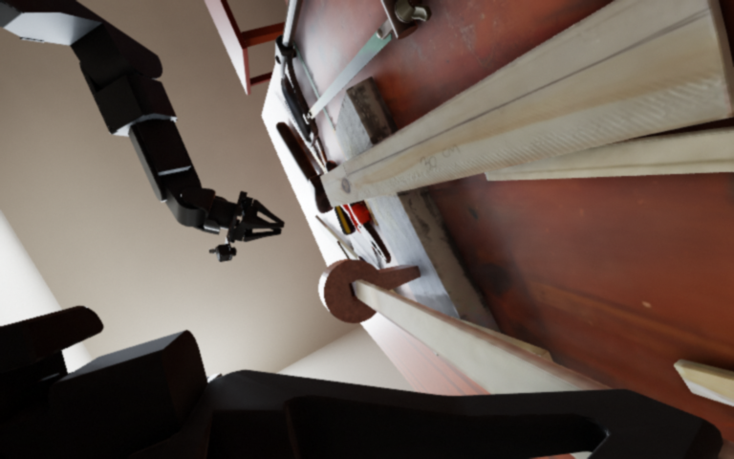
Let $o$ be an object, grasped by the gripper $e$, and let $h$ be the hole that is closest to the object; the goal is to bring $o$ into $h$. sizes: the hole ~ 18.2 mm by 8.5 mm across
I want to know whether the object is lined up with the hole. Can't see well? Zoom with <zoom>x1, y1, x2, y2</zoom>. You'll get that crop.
<zoom>310, 240, 410, 340</zoom>
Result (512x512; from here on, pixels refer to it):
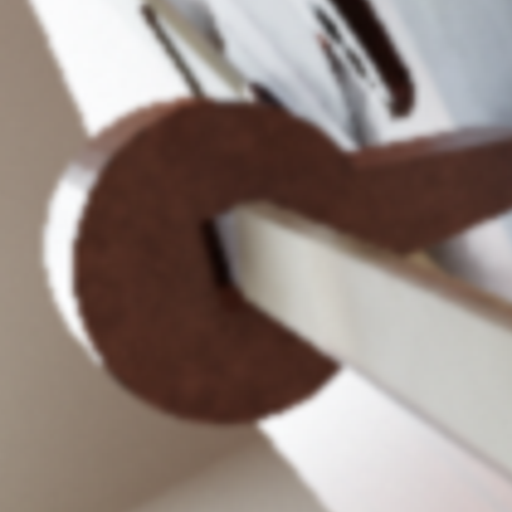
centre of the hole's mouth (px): [232, 261]
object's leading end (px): [254, 248]
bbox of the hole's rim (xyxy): [201, 211, 263, 311]
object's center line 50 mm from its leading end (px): [321, 287]

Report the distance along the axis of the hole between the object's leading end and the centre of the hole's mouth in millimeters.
Unclear when looking along the axis: probably 10 to 44 mm. A look from the side would settle it.
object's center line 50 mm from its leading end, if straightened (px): [331, 281]
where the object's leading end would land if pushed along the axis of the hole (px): [231, 238]

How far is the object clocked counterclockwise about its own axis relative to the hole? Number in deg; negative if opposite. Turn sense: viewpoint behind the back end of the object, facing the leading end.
-10

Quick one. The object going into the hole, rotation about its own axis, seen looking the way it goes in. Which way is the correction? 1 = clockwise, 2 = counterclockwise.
2

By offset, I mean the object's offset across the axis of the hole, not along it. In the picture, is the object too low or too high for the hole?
It's too high in the picture.

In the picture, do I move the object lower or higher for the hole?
Move it lower in the picture.
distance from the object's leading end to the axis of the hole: 4.3 mm
